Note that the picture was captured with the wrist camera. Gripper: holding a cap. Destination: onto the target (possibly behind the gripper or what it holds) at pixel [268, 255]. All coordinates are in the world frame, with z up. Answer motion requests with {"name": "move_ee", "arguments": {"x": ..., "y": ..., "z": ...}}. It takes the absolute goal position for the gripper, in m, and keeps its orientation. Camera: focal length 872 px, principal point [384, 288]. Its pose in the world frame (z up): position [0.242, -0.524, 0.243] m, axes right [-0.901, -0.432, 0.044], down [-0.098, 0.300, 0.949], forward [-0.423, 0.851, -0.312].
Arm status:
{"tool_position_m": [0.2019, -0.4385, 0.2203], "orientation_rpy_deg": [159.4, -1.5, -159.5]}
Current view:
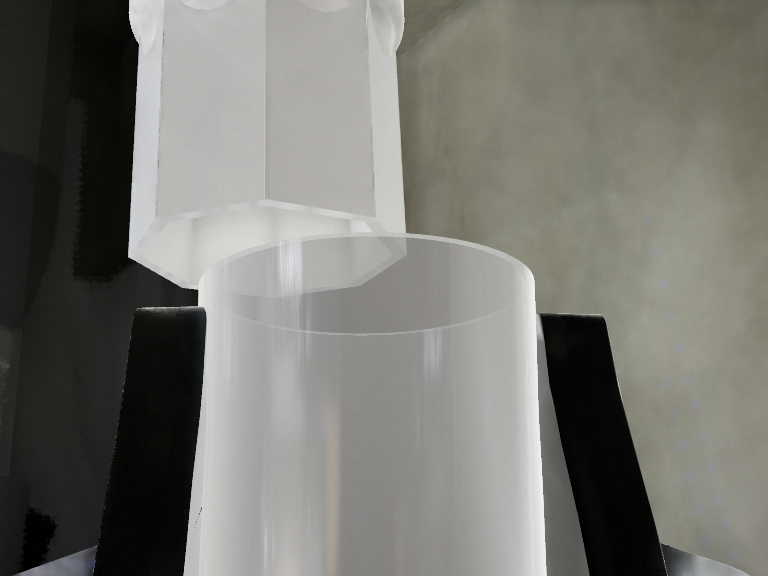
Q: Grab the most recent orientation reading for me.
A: [159.4, -1.5, -159.5]
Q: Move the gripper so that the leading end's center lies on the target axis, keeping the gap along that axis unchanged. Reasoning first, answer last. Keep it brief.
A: Now at [0.2019, -0.4385, 0.2203]
Move by [0.0097, 0.0043, 0.0000]
x: 0.2019 + 0.0097 = 0.2116
y: -0.4385 + 0.0043 = -0.4342
z: 0.2203 + 0.0000 = 0.2203
=> {"name": "move_ee", "arguments": {"x": 0.2116, "y": -0.4342, "z": 0.2203}}
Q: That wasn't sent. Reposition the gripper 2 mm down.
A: {"name": "move_ee", "arguments": {"x": 0.2019, "y": -0.4385, "z": 0.2183}}
